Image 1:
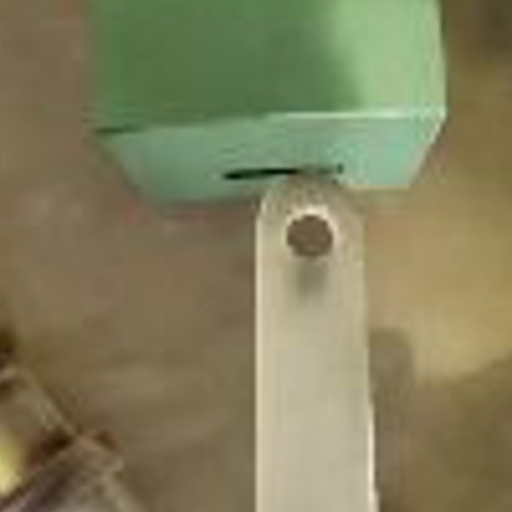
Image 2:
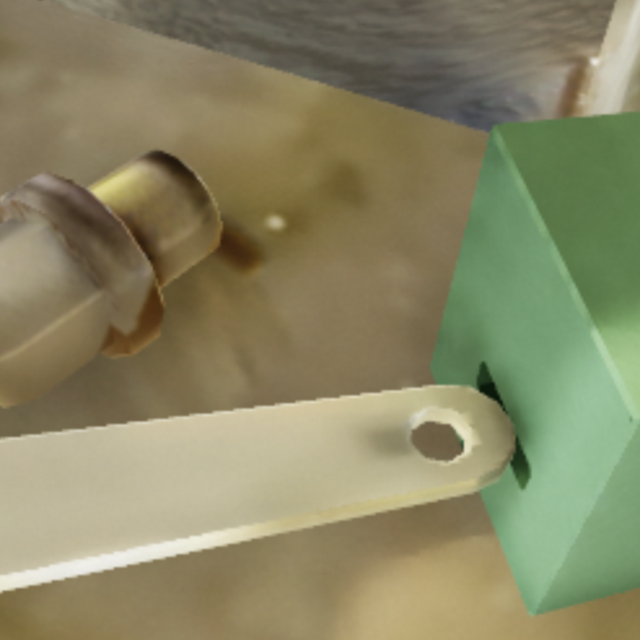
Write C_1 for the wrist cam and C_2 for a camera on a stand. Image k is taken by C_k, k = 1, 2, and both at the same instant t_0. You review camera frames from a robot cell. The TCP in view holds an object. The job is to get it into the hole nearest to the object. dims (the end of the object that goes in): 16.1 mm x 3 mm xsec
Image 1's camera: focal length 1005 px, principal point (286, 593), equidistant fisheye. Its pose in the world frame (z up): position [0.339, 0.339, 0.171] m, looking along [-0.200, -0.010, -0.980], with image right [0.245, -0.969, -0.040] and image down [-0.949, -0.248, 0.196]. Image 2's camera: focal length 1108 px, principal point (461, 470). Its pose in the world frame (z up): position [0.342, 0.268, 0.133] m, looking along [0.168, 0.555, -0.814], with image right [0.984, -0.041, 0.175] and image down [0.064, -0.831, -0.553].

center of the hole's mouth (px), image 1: (283, 172)
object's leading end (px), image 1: (307, 171)
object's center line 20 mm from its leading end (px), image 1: (311, 303)
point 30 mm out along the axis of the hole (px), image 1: (294, 366)
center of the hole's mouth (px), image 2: (502, 424)
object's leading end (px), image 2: (511, 428)
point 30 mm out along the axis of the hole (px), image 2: (278, 467)
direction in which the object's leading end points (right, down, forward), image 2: [0.94, -0.16, 0.31]
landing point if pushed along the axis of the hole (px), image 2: (519, 427)
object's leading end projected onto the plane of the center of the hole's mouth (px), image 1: (307, 164)

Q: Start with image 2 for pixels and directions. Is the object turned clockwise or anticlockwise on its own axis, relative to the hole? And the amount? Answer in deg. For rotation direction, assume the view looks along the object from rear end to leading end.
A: 1° clockwise

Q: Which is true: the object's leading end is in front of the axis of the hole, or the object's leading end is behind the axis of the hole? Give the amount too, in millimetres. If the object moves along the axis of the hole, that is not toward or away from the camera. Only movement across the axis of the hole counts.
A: 6 mm in front

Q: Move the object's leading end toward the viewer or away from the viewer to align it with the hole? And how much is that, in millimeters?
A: 6 mm away

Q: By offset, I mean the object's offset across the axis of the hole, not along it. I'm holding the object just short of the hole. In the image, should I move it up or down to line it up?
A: up

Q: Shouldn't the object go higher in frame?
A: Yes
